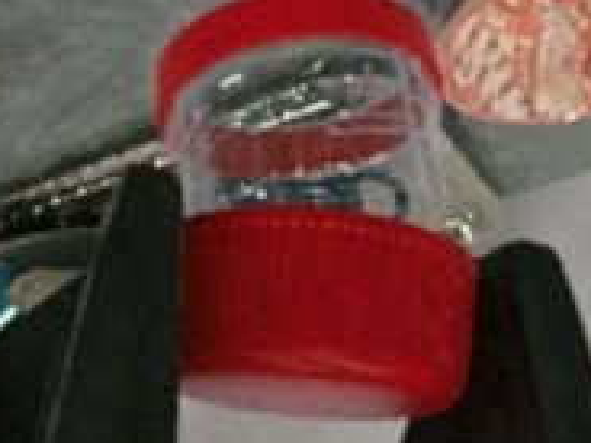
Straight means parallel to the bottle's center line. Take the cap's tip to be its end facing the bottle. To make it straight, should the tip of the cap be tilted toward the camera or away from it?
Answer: The tip should be tilted 4.2° away from the camera.
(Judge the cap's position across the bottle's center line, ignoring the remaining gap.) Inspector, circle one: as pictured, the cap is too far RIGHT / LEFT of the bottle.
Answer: Left
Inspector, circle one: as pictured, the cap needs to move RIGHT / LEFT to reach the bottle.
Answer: Right
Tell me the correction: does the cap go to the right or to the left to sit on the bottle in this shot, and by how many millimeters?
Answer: To the right, 0.8 millimeters
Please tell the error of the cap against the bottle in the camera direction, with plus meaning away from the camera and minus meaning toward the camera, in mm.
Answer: -2.1 mm
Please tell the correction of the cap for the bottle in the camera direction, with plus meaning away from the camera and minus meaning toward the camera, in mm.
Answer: +2.1 mm
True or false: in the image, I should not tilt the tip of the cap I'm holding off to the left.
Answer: False
